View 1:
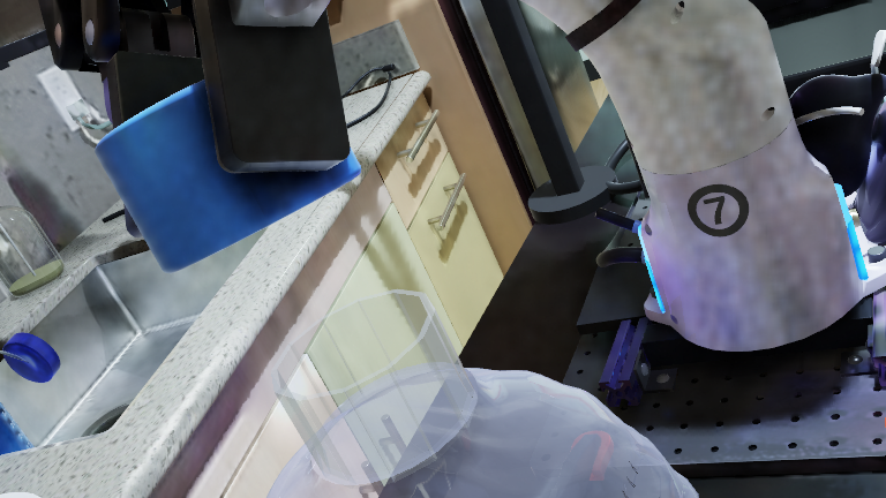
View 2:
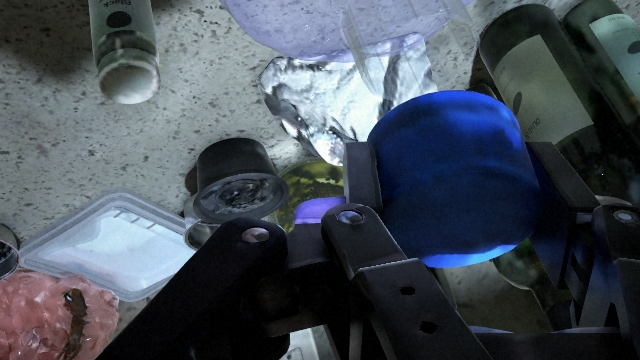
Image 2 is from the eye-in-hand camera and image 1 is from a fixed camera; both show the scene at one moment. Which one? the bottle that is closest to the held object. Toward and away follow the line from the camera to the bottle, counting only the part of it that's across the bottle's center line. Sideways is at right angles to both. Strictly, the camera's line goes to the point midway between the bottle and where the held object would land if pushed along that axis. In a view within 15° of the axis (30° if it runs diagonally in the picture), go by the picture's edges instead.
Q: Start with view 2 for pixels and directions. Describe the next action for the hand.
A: Swing the held object's back end 9° to the right and 11° away from the viewer, pivoting on its leading end. Shift the held object 0.005 m to the right. Then slide it straight on.

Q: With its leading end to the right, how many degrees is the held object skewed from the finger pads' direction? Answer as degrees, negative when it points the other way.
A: -2
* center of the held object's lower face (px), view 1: (267, 224)
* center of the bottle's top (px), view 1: (351, 341)
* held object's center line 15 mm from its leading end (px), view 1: (228, 153)
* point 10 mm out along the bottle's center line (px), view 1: (329, 300)
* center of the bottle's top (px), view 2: (420, 60)
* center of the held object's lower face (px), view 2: (440, 144)
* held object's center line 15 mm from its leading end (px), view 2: (449, 188)
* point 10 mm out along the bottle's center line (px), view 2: (432, 86)
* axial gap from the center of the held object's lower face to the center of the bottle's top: 0.029 m
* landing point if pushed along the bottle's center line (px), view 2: (405, 67)
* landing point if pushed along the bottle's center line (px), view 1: (332, 343)
